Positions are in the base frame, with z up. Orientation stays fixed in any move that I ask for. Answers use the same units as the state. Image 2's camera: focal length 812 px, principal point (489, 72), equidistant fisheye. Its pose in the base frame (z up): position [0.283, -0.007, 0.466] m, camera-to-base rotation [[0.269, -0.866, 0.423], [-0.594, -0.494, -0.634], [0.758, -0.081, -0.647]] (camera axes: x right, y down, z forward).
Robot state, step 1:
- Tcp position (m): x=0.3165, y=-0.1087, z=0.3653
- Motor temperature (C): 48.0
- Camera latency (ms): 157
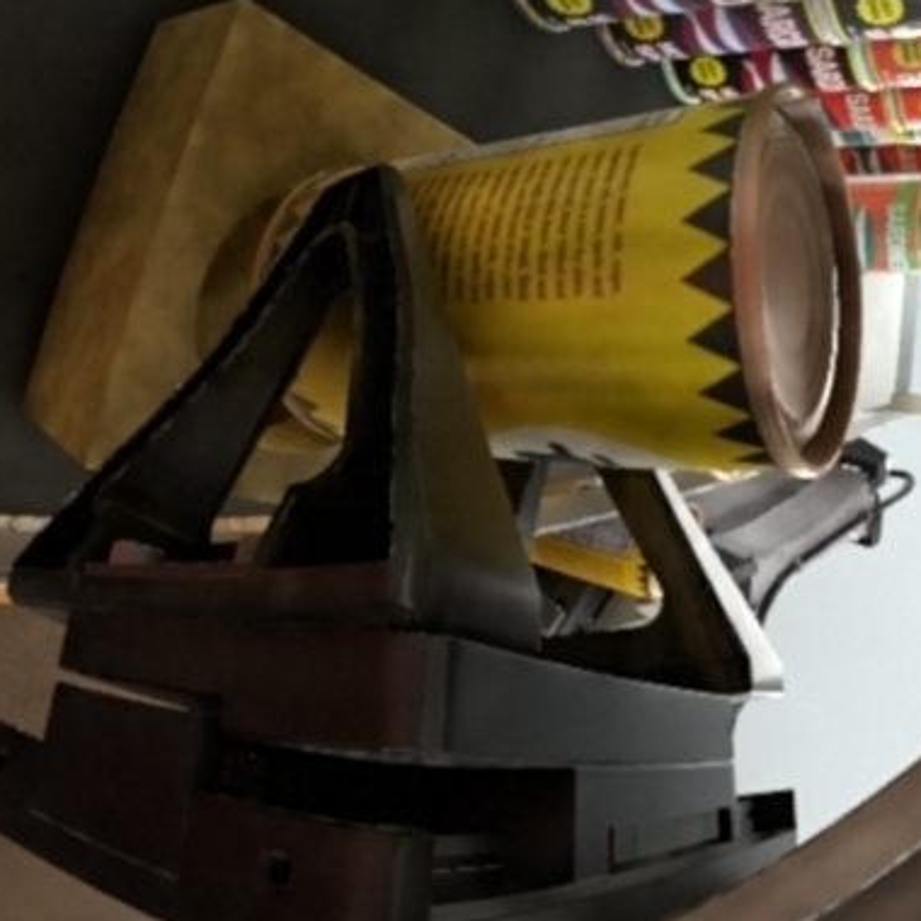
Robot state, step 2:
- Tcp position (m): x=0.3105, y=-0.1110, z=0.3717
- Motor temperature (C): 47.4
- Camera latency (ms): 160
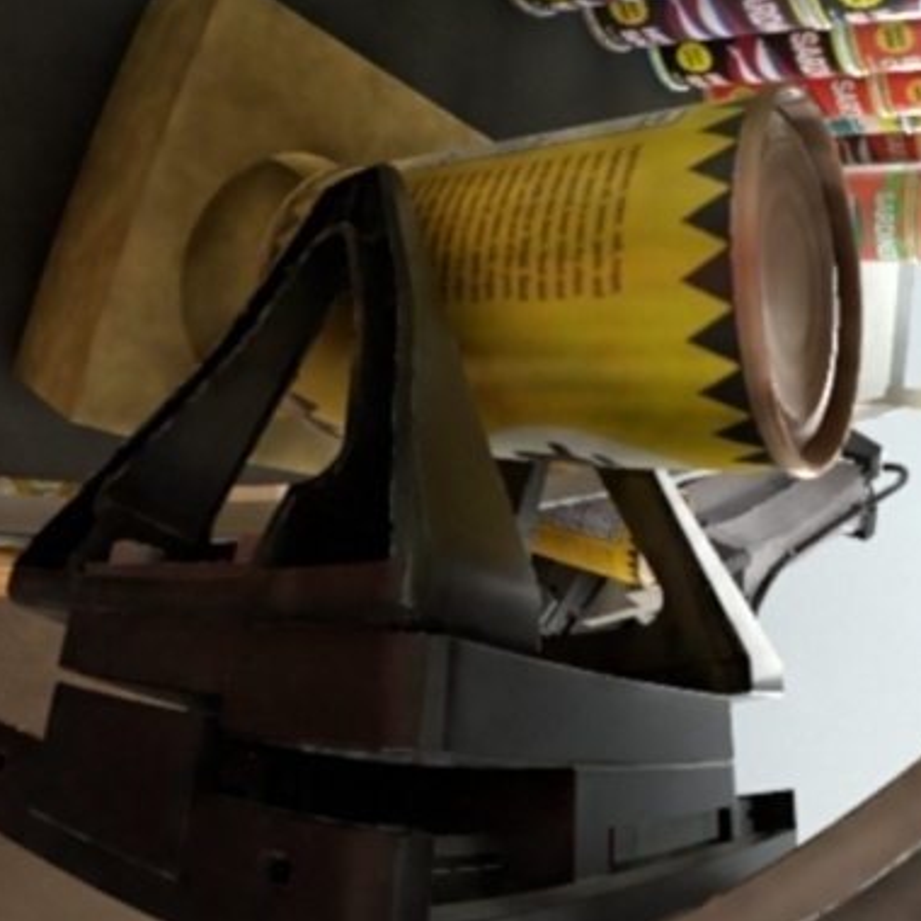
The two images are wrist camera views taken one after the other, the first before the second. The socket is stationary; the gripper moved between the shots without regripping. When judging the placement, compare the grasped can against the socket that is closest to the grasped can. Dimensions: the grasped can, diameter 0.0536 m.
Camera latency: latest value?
160 ms
